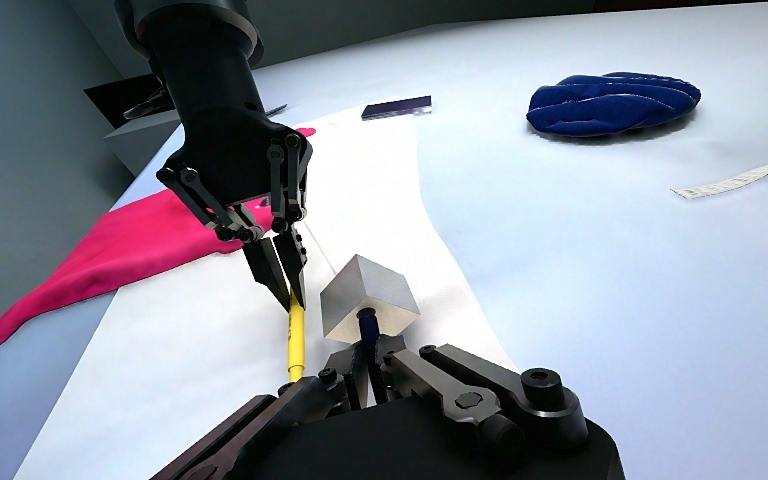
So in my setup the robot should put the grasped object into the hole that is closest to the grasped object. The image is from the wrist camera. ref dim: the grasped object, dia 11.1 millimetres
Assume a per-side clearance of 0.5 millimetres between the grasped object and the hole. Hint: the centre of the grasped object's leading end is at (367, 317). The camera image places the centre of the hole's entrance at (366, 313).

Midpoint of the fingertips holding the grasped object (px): (373, 340)
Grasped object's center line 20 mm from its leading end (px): (373, 353)
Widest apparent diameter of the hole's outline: 20 px
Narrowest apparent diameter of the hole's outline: 12 px
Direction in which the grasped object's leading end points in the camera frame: [-0.21, -0.85, 0.49]
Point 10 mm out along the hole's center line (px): (369, 327)
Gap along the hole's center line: 4.0 mm
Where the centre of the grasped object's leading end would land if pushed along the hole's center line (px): (365, 312)
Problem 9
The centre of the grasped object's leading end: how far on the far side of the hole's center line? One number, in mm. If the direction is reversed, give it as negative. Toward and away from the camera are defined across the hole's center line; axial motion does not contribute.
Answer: -1.5
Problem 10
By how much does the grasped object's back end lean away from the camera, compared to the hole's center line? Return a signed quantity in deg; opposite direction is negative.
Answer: 20
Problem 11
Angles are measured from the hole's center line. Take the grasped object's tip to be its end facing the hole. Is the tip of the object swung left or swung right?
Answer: It's swung right.
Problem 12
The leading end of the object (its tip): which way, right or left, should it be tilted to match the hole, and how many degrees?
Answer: Left, 3°
